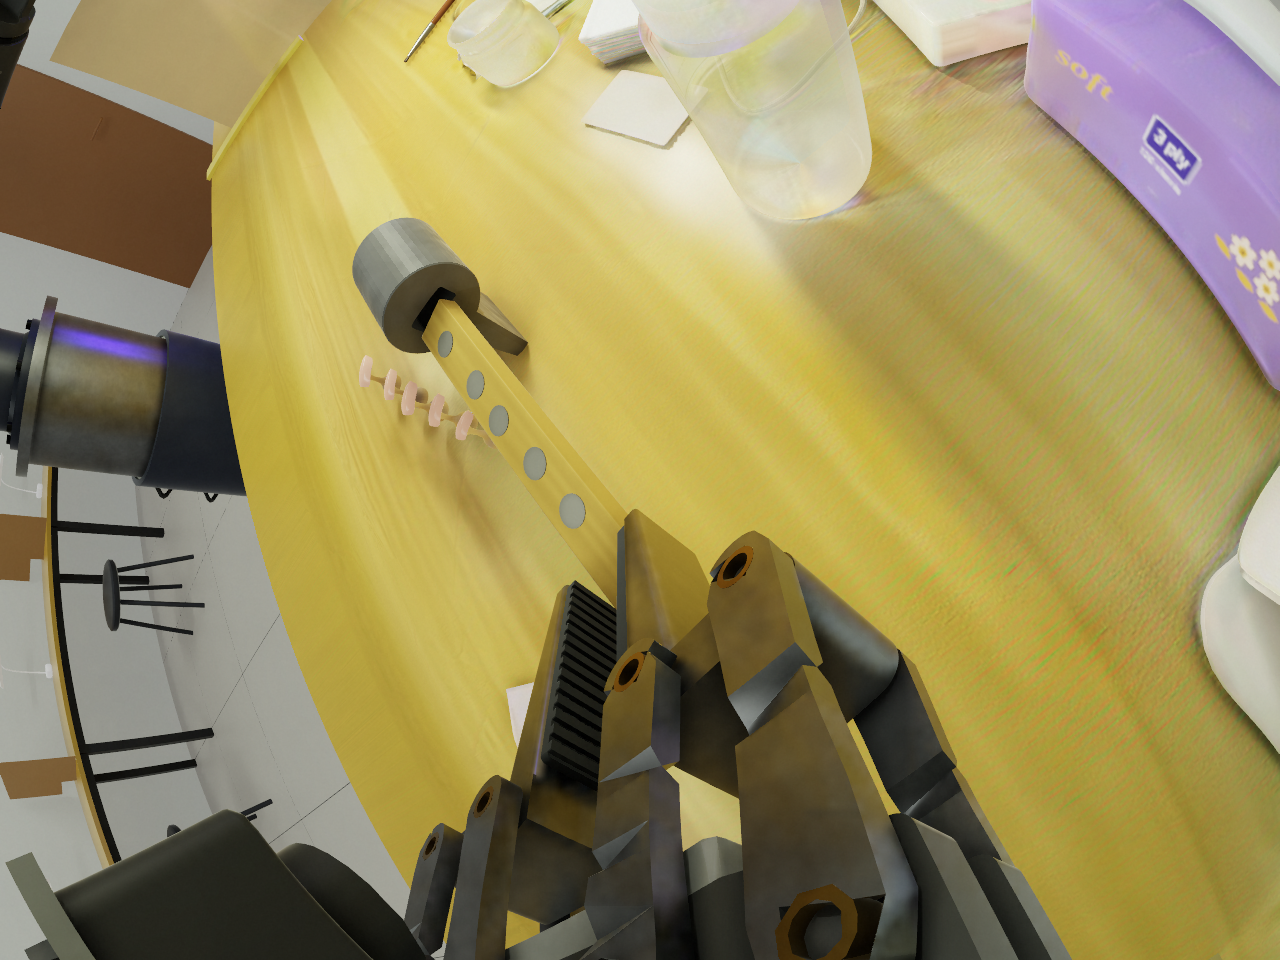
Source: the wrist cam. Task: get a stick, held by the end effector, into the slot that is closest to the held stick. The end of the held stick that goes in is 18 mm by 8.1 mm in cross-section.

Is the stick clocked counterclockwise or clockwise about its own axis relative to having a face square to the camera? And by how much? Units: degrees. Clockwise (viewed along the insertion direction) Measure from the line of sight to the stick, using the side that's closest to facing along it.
36° counterclockwise
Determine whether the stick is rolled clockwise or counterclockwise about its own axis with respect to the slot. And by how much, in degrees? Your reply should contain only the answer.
13° counterclockwise
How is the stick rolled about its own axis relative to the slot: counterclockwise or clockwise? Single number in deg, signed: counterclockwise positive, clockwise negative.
13
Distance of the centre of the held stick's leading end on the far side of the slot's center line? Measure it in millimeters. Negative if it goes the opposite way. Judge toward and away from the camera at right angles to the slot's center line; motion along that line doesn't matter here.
3.2
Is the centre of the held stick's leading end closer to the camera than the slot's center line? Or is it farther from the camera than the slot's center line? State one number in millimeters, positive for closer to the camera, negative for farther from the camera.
-3.2
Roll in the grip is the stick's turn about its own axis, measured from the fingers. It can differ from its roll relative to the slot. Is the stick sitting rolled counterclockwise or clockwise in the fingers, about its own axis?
counterclockwise
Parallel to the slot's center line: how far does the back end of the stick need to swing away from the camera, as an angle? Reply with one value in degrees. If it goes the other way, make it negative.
2
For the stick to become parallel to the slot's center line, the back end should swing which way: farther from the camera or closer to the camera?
farther
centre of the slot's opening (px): (433, 310)
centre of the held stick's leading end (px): (437, 319)
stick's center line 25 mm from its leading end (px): (464, 355)
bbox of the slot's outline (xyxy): [409, 285, 456, 333]
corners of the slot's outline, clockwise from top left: (439, 285), (456, 294), (427, 333), (409, 326)
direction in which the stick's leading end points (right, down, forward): [-0.60, -0.69, 0.41]
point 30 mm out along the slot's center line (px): (466, 355)
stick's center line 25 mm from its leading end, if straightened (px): (465, 357)
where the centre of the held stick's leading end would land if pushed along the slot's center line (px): (435, 316)
